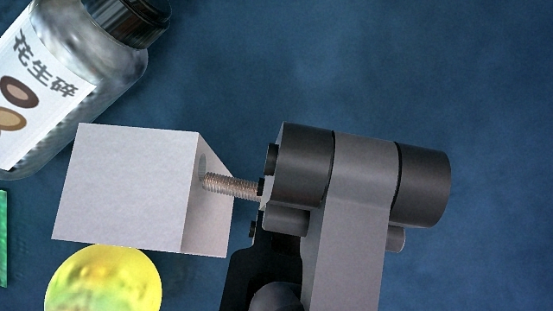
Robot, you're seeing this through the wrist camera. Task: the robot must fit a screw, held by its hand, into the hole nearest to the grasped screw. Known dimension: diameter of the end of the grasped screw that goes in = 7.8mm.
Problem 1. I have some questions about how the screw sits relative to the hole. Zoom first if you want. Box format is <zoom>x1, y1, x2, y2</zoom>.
<zoom>160, 120, 260, 220</zoom>
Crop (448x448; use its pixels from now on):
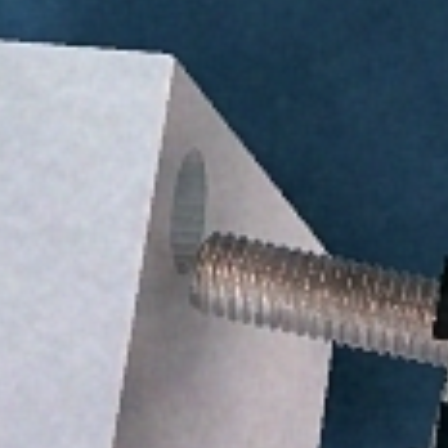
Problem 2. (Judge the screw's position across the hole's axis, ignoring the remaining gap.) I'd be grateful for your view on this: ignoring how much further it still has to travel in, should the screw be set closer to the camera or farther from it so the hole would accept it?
farther
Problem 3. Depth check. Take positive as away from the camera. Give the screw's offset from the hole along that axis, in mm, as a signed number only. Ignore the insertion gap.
-5.6
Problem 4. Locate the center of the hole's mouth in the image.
(189, 211)
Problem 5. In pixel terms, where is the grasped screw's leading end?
(199, 270)
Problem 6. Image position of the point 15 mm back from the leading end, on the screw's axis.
(361, 305)
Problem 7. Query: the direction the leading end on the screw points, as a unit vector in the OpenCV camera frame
[-0.98, -0.21, 0.02]
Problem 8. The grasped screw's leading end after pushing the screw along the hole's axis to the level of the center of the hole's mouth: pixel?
(167, 267)
